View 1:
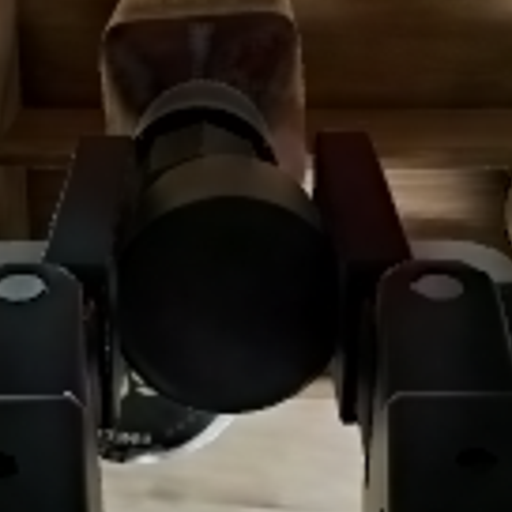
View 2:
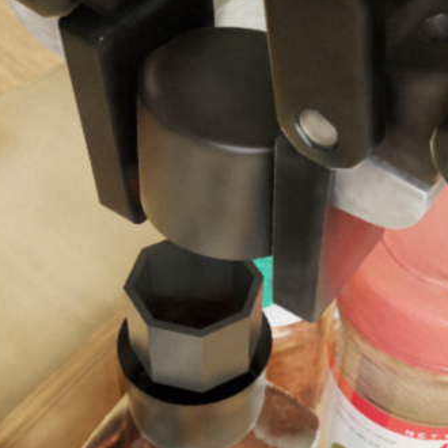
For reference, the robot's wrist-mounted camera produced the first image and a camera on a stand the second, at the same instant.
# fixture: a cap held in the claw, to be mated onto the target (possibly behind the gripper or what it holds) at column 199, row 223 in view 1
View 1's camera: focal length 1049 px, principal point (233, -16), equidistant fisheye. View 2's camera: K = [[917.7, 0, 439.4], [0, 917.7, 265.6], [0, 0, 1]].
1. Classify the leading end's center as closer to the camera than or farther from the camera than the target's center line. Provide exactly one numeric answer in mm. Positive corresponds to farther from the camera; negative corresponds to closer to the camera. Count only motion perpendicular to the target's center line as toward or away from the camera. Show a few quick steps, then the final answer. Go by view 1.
View 1: leading end at (226, 251), target at (199, 223)
View 2: leading end at (233, 195), target at (195, 282)
Let g be the gap along the axis, d the offset away from view 1's camera, and s the offset to the right in view 1
s ≈ 3.8 mm
In view 1 it looks 3.4 mm out along the axis: 0.4 g + 0.92 d - 0.03 s = 3.4
In view 2 it looks 12.3 mm out along the axis: 0.62 g - 0.59 d - 0.52 s = 12.3
Solving: g = 18.9 mm, d = -4.4 mm
Final answer: -4.4
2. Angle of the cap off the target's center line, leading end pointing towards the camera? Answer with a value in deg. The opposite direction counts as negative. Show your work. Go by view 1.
If it were straight, the cap would be seen about 25° from end-on
It's seen about 20° from end-on
Its tail end leans 25 - 20 = 5° closer to the camera, so its leading end points farther from the camera
Final answer: -5
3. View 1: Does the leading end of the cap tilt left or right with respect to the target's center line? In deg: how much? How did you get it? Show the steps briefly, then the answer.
Leading end at (226, 251)
20 mm back along its center line: (227, 312)
If it were straight, that would be at (226, 326)
The difference has a component of 1.0 px right
At about 9.01 px/mm, that's 1.0 / 9.01 = 0.1 mm
Its tail end leans asin(0.1 / 20) = 0° that way
Final answer: 0°
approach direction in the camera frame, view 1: [-0.01, -0.18, 0.98]
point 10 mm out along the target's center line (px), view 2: (194, 240)
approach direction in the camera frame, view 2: [-0.18, 0.63, 0.75]
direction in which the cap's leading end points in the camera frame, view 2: [-0.23, 0.68, 0.70]
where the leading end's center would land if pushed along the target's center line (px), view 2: (232, 276)
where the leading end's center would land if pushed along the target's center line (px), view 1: (226, 196)
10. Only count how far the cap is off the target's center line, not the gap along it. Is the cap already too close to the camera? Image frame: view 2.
No
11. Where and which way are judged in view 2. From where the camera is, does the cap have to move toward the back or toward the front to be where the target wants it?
front
